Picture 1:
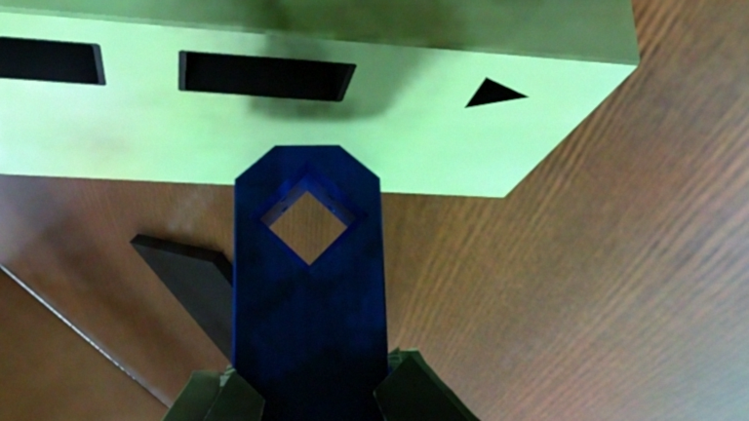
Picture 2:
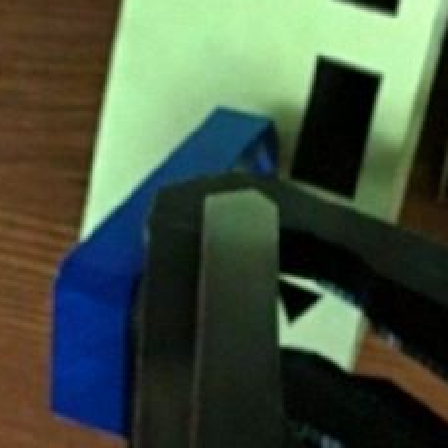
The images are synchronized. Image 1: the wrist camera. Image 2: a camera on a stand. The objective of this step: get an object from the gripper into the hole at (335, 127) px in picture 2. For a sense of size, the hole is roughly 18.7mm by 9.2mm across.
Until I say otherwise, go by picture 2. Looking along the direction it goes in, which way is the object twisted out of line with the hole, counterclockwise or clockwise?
It's twisted 8° counterclockwise out of line.

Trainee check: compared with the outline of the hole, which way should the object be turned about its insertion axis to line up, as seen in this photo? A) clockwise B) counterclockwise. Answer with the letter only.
A

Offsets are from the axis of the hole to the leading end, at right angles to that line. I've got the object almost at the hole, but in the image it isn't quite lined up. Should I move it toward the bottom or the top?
top

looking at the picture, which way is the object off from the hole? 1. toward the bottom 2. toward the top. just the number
1

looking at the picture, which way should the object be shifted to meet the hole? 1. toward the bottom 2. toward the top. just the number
2

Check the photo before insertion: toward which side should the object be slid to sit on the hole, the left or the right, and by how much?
The right, 11.2 mm

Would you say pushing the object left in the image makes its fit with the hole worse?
Yes

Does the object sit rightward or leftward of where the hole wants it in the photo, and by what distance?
Leftward, 11.2 mm
